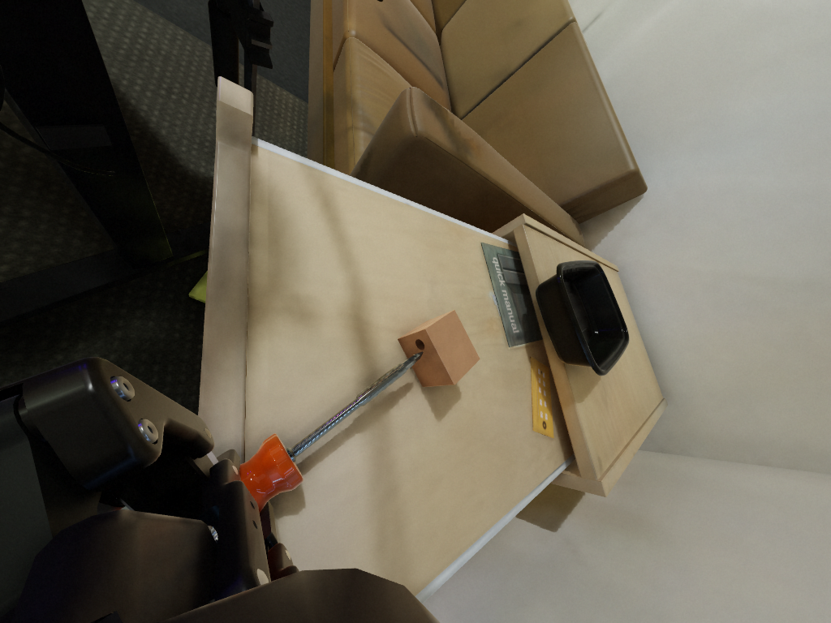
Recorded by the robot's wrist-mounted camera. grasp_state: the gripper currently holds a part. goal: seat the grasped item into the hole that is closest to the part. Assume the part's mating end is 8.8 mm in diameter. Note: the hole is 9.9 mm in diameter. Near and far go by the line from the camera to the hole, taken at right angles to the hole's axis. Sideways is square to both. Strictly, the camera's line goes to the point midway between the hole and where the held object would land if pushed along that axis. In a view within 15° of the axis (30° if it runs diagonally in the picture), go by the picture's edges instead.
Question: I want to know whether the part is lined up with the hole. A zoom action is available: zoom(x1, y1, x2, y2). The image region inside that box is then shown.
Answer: zoom(360, 320, 460, 420)
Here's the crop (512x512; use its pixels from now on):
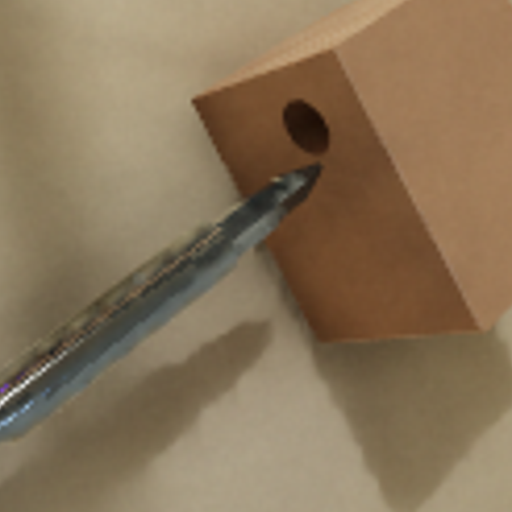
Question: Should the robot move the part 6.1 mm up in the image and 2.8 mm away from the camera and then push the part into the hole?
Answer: No. Tilt the part's back end 6° towards the camera, pivoting on its leading end. Then make that move, and slide it straight in.
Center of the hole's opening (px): (306, 127)
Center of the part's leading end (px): (319, 166)
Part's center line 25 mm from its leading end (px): (202, 256)
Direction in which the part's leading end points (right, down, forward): [0.69, -0.43, 0.58]
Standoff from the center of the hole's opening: 4.4 mm
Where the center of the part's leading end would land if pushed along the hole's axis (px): (337, 152)
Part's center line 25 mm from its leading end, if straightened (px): (207, 249)
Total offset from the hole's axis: 6.7 mm
